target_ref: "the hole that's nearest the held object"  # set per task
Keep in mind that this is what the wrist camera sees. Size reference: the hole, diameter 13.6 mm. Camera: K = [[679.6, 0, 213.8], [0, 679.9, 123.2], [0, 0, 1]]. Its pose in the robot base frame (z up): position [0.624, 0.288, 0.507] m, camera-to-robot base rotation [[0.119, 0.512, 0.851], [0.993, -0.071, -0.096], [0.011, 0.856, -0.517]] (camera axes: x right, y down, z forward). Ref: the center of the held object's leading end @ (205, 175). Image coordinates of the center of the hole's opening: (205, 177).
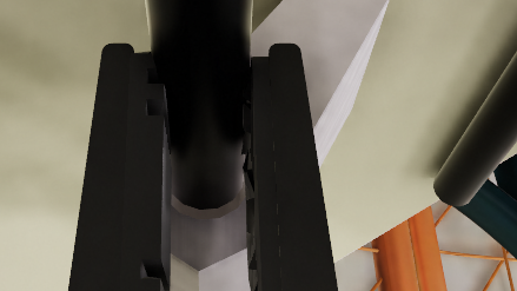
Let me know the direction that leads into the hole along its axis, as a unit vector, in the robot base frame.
[0.99, -0.13, 0.00]
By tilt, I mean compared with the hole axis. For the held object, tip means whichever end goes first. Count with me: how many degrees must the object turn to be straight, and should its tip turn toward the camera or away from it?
6 degrees, away from the camera.
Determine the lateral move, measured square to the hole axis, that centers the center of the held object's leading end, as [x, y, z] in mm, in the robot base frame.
[0.0, 0.0, -0.1]
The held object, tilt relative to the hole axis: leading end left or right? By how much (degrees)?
right, 1 deg
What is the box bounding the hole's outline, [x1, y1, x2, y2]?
[161, 138, 249, 219]
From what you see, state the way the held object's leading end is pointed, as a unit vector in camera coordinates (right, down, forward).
[0.01, 0.60, 0.80]
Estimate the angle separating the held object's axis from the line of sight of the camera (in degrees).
32 deg
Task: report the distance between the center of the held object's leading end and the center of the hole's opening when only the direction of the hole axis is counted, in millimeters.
0.9 mm
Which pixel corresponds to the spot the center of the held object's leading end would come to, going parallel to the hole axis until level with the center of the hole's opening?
(205, 178)
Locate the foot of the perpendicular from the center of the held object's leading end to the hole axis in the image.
(205, 175)
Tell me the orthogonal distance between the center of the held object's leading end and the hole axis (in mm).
0.1 mm
